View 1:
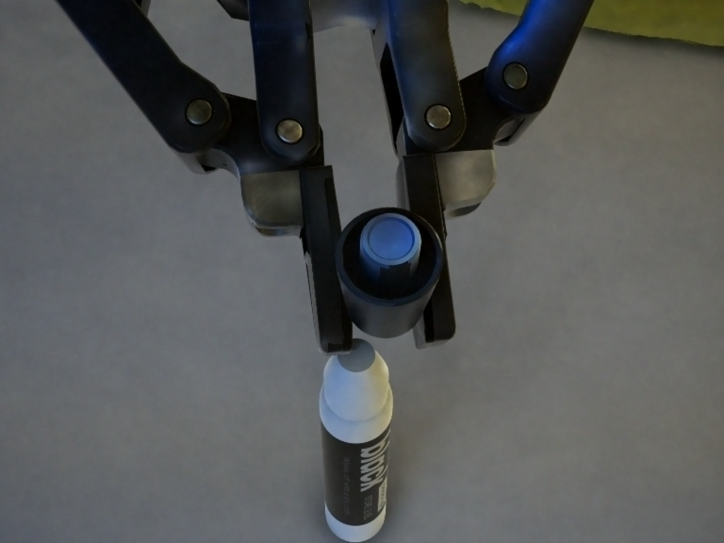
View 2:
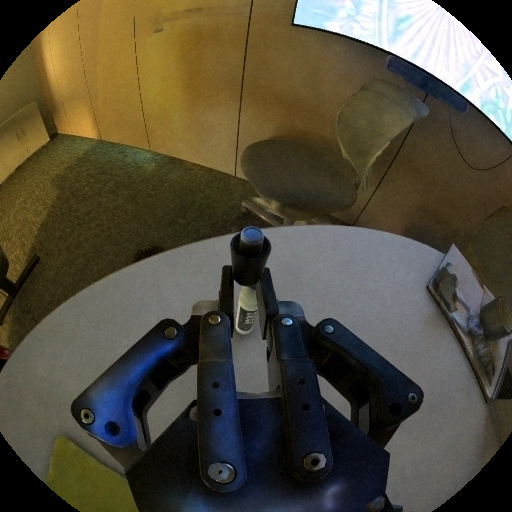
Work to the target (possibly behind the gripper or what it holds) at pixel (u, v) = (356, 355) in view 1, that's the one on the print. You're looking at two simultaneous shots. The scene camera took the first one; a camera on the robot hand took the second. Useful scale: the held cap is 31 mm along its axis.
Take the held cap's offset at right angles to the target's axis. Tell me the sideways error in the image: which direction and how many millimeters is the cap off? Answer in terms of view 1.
Right, 6 mm
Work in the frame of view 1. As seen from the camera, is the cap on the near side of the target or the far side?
far
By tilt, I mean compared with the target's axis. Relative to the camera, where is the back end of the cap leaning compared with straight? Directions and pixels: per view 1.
Toward the camera
